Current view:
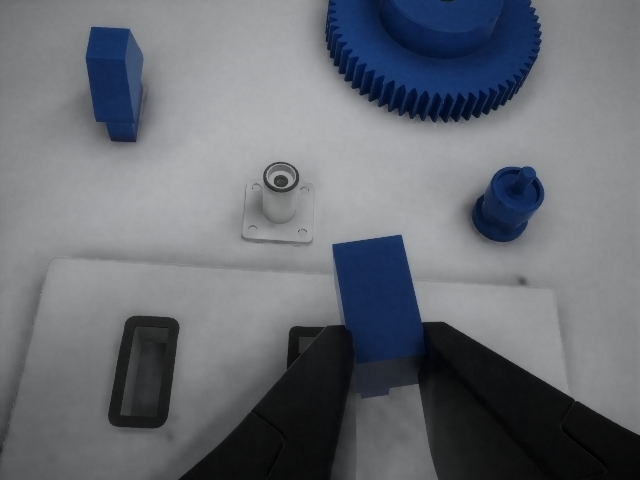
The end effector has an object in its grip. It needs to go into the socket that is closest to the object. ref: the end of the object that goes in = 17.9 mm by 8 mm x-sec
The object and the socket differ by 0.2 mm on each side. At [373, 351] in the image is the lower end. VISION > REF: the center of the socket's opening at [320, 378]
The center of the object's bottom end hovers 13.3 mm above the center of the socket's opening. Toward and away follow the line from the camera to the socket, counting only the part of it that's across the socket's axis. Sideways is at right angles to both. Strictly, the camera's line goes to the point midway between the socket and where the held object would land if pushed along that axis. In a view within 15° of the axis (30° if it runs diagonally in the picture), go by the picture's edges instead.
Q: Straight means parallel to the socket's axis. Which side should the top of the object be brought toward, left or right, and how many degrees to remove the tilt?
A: Right, 7°
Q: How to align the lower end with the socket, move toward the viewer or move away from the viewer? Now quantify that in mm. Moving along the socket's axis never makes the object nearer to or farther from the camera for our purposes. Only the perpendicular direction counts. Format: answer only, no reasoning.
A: Toward, 5.2 mm
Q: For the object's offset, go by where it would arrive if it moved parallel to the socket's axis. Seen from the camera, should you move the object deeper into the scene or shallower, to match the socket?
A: Shallower
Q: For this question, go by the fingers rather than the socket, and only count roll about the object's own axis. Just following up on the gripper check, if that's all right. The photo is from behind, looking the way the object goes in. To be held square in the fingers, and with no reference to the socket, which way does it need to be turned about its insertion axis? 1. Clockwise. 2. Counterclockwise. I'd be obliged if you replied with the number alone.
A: 1
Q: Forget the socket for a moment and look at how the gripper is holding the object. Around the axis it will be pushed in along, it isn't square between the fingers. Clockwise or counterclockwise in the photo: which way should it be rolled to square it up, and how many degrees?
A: clockwise, 6 degrees
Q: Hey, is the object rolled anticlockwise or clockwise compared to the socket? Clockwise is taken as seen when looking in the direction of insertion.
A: Anticlockwise
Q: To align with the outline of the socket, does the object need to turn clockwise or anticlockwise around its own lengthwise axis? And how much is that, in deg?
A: Clockwise, 8 degrees
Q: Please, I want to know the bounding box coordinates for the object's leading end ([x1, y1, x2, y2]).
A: [347, 309, 397, 398]
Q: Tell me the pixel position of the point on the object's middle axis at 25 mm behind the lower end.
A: [378, 302]
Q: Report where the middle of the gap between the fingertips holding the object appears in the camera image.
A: [377, 354]
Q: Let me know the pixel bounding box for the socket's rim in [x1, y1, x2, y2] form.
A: [296, 336, 342, 422]
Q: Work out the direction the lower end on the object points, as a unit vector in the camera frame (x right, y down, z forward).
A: [0.04, 0.47, 0.88]
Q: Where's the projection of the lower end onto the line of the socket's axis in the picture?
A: [326, 358]
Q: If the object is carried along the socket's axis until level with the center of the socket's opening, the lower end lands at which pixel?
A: [363, 371]
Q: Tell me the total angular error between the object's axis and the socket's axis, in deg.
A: 7 degrees
